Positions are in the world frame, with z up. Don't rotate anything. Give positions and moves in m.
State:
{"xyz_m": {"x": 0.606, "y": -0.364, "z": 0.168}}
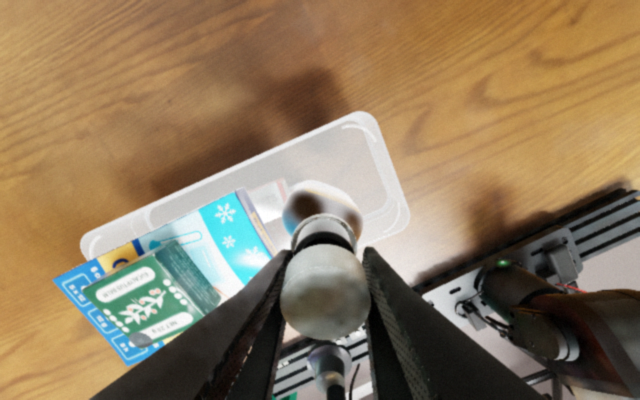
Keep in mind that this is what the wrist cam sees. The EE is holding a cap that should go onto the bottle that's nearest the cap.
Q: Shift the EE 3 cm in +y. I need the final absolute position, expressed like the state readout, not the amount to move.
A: {"x": 0.606, "y": -0.334, "z": 0.168}
